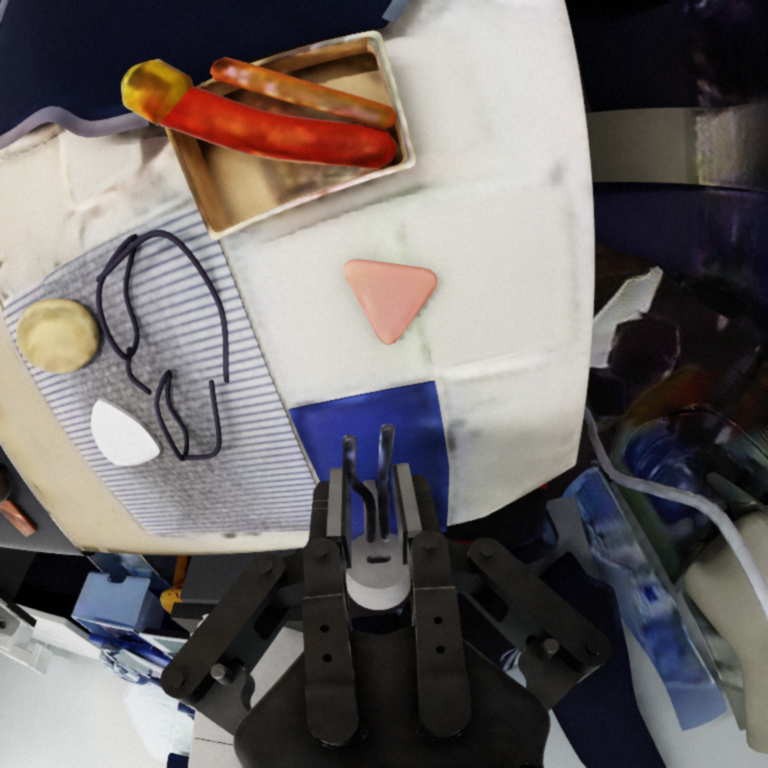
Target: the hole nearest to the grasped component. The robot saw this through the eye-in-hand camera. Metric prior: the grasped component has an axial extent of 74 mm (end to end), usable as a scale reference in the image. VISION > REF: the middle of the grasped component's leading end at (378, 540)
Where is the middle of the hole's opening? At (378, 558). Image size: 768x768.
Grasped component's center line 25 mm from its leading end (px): (377, 509)
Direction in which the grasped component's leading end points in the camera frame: [0.00, 0.85, 0.53]
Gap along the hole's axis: 1.3 cm
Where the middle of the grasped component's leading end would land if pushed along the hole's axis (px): (378, 554)
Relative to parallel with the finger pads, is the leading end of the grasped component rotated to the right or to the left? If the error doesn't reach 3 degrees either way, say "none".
none
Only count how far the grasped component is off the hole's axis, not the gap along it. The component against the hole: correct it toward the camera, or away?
toward the camera
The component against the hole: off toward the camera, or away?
away
